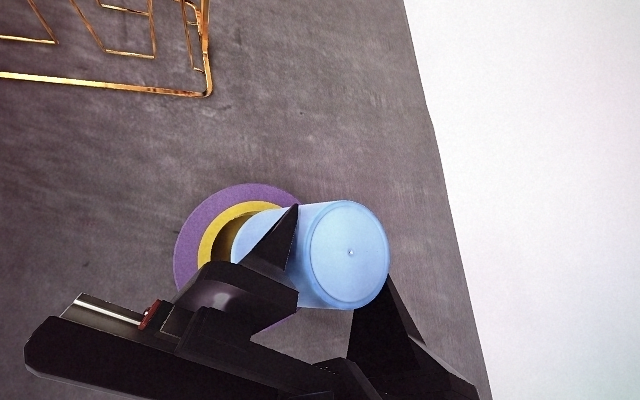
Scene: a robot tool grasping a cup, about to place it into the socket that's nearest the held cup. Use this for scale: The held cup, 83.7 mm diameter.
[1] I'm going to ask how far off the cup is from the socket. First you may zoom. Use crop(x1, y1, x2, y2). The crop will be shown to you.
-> crop(190, 130, 420, 360)
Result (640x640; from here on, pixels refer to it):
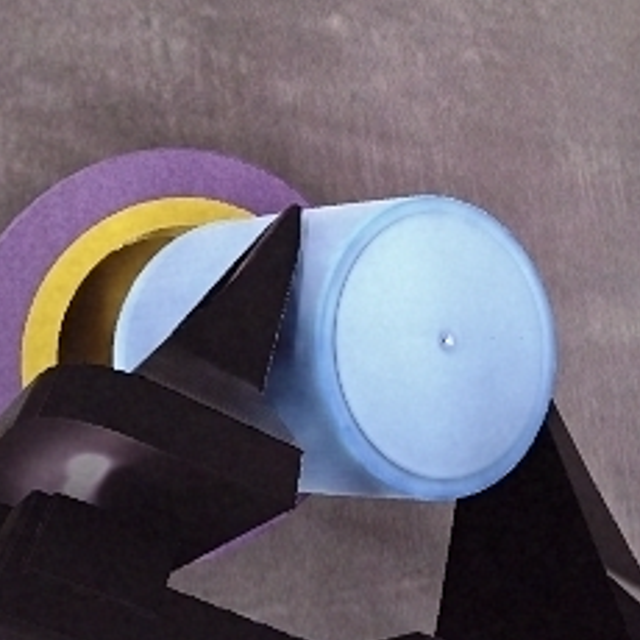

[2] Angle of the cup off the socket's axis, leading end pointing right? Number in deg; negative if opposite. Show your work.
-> Leading end at (247, 346)
50 mm back along its center line: (316, 344)
If it were straight, that would be at (305, 353)
The difference has a component of 11.1 px right
At about 3.57 px/mm, that's 11.1 / 3.57 = 3.1 mm
Its back end leans asin(3.1 / 50) = 4° that way, so its leading end points left
Final answer: -4

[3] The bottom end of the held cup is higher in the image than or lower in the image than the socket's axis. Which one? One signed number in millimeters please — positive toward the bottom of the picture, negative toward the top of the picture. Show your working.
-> Leading end at (247, 346), socket at (189, 345)
Gap along the axis ≈ 24.5 mm
Pushed straight in, it lands at (227, 344)
Its miss has a component of 0.6 px toward the top of the picture
Scale that way ≈ 2.91 px/mm
Offset = 0.6 / 2.91 = 0.2 mm
Final answer: -0.2

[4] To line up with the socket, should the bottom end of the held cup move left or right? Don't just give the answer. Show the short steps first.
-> Leading end at (247, 346), socket at (189, 345)
Gap along the axis ≈ 24.5 mm
Pushed straight in, it lands at (227, 344)
Its miss has a component of 37.6 px right
Scale that way ≈ 2.83 px/mm
Offset = 37.6 / 2.83 = 13.3 mm
Final answer: Left

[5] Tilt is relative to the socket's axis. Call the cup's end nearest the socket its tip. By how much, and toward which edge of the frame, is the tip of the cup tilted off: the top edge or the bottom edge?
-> 3° toward the bottom edge

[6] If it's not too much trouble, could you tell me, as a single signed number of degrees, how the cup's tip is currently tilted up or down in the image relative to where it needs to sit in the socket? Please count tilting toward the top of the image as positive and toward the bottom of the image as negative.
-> -3°

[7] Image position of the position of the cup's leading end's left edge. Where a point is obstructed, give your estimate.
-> (112, 349)

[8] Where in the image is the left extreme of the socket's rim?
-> (57, 347)

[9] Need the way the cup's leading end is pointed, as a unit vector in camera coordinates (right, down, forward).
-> [-0.50, 0.20, 0.84]

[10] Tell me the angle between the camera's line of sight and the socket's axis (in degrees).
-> 13

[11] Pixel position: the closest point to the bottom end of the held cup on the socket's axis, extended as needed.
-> (207, 348)
